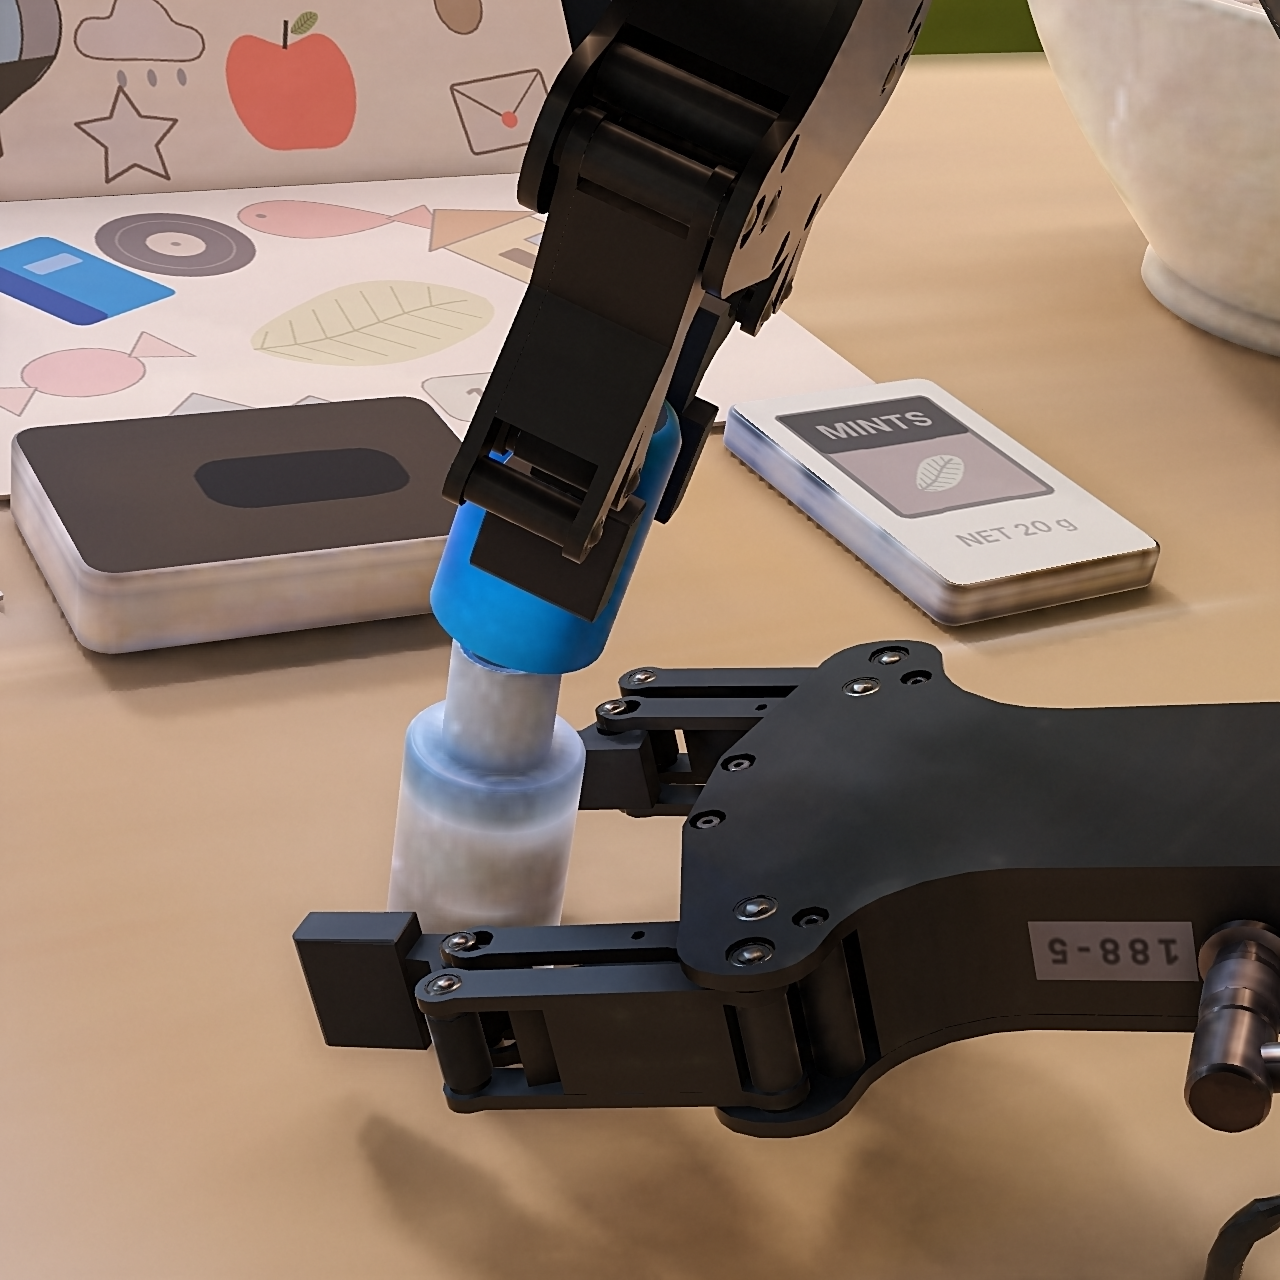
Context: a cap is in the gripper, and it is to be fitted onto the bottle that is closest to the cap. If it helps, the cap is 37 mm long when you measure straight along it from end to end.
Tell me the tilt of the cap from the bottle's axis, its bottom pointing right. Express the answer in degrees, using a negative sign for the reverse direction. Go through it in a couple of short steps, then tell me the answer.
Bottom at [518, 616]
10 mm back along its center line: [538, 560]
If it were straight, that would be at [526, 556]
The difference has a component of 12.4 px right
At about 7.16 px/mm, that's 12.4 / 7.16 = 1.7 mm
Its top leans asin(1.7 / 10) = 10° that way, so its bottom points left
Answer: -10
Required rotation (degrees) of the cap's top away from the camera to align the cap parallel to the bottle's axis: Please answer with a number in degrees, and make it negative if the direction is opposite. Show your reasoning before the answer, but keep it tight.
Bottom at [518, 616]
10 mm back along its center line: [538, 560]
If it were straight, that would be at [526, 556]
The difference has a component of 1.9 px toward the camera
At about 3.48 px/mm, that's 1.9 / 3.48 = 0.5 mm
Its top leans asin(0.5 / 10) = 3° that way, so its bottom points away from the camera
Answer: 3
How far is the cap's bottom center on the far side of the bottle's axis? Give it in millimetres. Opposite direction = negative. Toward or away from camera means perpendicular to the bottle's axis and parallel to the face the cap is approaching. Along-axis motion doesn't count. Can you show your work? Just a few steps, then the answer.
Bottom at [518, 616], bottle at [508, 646]
Gap along the axis ≈ 2.9 mm
Pushed straight on, it lands at [516, 634]
Its miss has a component of 12.6 px away from the camera
Scale that way ≈ 3.64 px/mm
Offset = 12.6 / 3.64 = 3.5 mm
Answer: 3.5
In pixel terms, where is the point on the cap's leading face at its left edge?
[430, 591]
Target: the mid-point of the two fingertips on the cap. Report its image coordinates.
[580, 521]
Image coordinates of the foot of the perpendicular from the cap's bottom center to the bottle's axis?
[511, 628]
